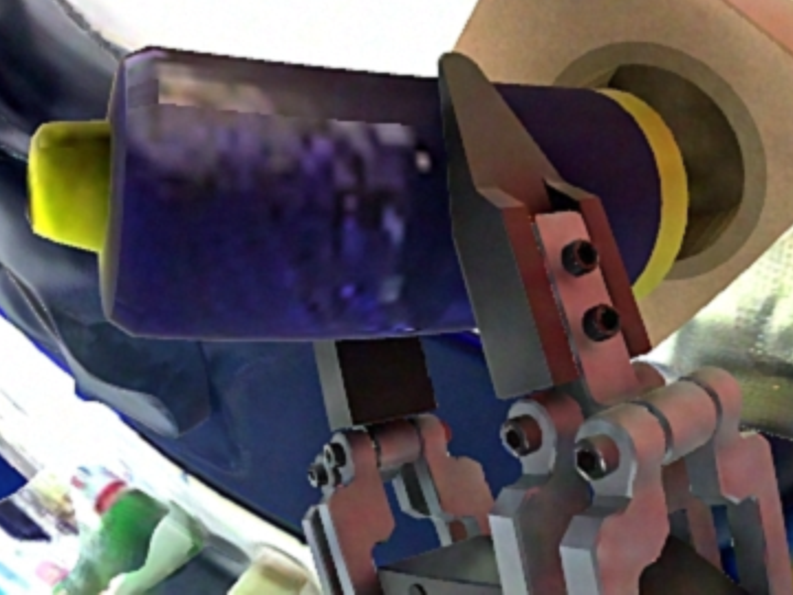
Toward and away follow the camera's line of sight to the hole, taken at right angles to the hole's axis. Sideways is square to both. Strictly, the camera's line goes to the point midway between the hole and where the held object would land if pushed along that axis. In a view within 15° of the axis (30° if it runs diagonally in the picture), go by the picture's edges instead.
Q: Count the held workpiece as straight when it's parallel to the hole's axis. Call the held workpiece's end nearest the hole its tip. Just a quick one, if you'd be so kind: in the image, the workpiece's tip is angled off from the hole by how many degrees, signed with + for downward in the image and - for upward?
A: +24°

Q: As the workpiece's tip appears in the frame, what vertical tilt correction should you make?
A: Tip tilted up

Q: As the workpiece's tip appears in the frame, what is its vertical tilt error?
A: Tip tilted down

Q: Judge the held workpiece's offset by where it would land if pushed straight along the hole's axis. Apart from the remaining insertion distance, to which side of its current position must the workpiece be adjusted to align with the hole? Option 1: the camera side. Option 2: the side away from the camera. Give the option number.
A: 1

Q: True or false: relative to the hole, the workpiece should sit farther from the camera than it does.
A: False

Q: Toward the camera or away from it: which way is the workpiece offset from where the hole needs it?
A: Away
